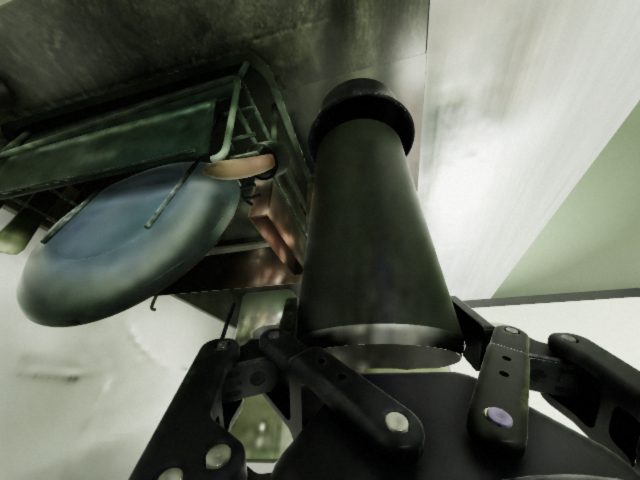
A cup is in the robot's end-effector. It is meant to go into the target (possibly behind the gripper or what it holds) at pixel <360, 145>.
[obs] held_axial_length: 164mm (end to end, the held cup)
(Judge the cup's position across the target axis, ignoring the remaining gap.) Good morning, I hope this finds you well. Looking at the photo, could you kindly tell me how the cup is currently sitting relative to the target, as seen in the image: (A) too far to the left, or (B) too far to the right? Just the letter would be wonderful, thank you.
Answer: A
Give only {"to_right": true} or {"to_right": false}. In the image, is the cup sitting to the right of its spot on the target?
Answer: {"to_right": false}
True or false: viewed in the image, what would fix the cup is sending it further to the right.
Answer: True
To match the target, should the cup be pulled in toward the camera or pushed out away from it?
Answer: Pulled in
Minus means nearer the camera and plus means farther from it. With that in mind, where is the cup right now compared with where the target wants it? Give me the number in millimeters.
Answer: +9 mm
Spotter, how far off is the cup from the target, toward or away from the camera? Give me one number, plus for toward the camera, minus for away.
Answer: -9 mm
